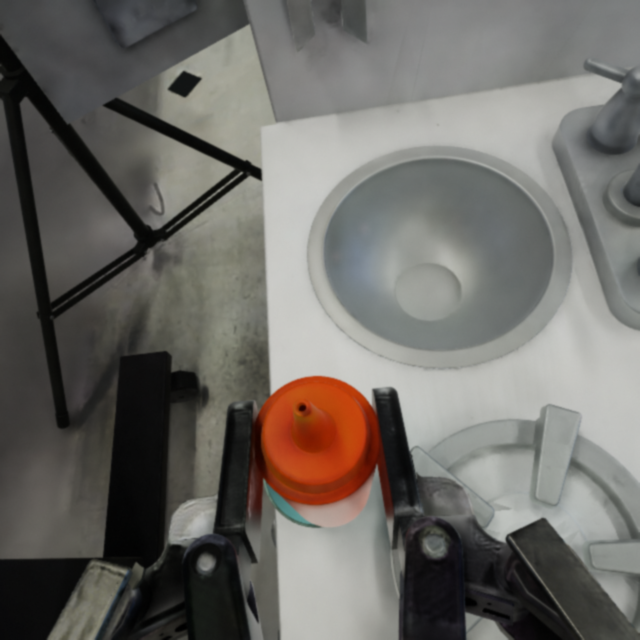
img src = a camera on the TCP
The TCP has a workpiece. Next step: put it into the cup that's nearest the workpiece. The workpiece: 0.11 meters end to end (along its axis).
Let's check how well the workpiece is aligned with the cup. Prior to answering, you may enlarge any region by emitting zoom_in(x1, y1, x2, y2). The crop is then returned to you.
zoom_in(210, 390, 460, 640)
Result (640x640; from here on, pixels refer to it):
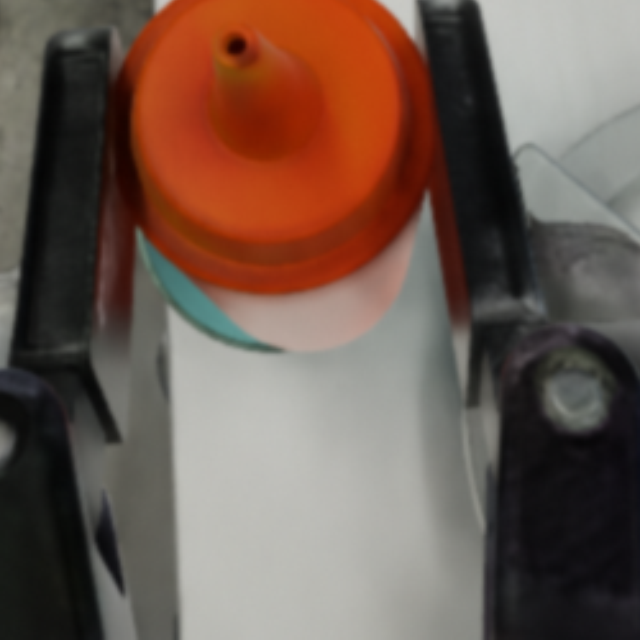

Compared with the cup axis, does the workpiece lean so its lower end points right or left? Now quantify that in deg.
Left, 4°

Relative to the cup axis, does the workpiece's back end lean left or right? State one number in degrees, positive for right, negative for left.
4

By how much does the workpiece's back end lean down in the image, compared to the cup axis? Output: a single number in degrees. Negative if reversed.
-1

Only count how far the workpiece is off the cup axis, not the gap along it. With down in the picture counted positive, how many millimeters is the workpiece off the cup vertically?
7 mm

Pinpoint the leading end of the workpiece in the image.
(305, 239)

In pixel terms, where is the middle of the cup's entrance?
(273, 199)

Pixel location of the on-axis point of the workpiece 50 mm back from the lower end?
(288, 181)

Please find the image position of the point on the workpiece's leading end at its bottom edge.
(305, 352)

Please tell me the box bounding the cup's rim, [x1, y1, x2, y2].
[142, 66, 409, 343]

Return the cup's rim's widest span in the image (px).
279 px

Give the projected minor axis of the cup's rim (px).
265 px

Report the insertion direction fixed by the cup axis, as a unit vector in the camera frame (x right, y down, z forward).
[0.12, 0.41, 0.90]

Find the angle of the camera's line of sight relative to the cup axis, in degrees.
11°

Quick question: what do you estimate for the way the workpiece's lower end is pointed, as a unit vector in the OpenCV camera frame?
[0.06, 0.43, 0.90]

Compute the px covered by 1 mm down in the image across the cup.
6.2

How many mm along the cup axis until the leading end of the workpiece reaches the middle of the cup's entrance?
Hard to tell when looking along the axis: probably 0 to 21 mm. A look from the side would settle it.

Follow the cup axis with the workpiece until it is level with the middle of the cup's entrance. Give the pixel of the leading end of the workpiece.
(306, 241)
